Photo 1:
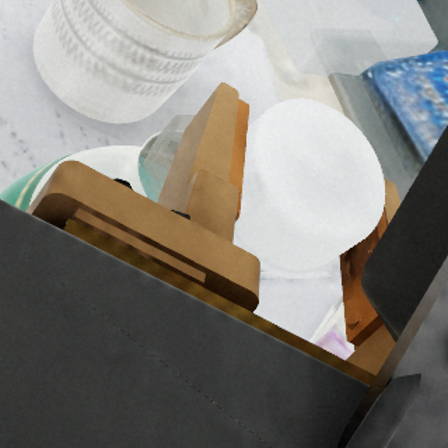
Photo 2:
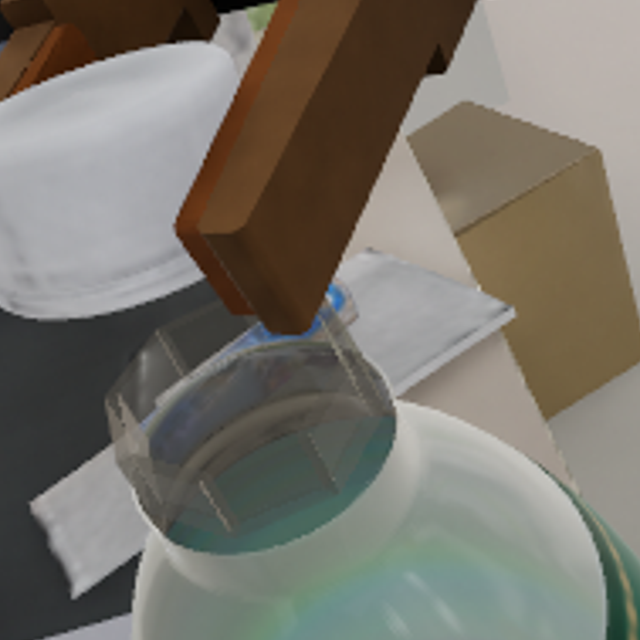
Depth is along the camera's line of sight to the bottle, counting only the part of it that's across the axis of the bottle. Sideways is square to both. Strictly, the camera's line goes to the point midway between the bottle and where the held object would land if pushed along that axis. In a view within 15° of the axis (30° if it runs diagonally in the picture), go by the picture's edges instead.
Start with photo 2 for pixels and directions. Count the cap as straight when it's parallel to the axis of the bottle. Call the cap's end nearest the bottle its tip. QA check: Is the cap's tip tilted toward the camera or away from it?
The tip is tilted 6° toward the camera.
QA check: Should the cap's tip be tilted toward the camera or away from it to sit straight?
The tip should be tilted 6° away from the camera.
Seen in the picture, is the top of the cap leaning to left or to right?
right
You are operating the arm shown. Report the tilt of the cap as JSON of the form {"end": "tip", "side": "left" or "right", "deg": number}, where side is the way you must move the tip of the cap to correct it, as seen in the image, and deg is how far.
{"end": "tip", "side": "right", "deg": 10}
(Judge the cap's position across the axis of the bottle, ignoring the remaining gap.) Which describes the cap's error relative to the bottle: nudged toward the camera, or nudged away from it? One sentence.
It's nudged away from the camera.
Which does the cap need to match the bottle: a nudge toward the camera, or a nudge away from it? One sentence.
It needs a nudge toward the camera.
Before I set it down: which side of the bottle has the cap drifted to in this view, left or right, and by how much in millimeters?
Left, 1.4 millimeters
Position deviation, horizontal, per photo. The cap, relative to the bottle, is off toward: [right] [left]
Left
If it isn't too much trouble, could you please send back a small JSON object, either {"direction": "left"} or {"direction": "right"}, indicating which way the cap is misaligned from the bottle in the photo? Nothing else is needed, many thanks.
{"direction": "left"}
